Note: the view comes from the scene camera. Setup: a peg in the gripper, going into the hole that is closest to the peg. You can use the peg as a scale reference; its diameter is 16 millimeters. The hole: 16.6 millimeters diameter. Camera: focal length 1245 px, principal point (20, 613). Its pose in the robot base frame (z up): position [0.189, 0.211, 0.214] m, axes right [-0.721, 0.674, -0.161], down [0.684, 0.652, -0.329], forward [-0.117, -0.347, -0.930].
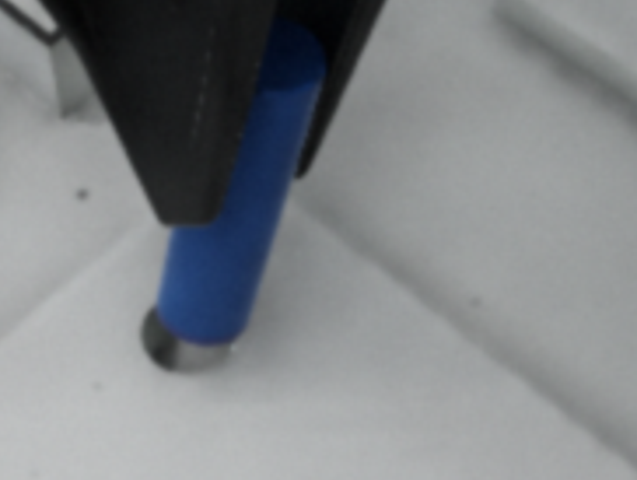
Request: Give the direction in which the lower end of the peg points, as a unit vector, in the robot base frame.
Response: [0.25, -0.03, -0.97]
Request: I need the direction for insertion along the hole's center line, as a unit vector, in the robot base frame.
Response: [0.00, 0.00, -1.00]
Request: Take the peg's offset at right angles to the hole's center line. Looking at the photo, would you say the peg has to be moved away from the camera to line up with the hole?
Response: Yes
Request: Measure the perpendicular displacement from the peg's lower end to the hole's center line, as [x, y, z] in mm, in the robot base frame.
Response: [-0.7, -4.5, 0.0]
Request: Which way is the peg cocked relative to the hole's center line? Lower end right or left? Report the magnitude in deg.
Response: left, 12 degrees
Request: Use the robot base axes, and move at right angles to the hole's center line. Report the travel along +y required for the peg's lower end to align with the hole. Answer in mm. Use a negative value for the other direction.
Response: -4
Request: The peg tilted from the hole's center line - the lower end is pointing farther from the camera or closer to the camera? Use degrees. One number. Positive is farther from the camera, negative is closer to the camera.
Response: -9
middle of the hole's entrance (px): (188, 331)
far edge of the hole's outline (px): (186, 290)
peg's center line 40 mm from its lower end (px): (252, 112)
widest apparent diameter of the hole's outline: 96 px
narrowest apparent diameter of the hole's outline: 82 px
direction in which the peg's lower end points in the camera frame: [-0.04, 0.47, 0.88]
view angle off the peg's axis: 43 degrees
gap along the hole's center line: 12 mm
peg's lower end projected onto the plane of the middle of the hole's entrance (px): (204, 348)
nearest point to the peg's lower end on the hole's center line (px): (186, 292)
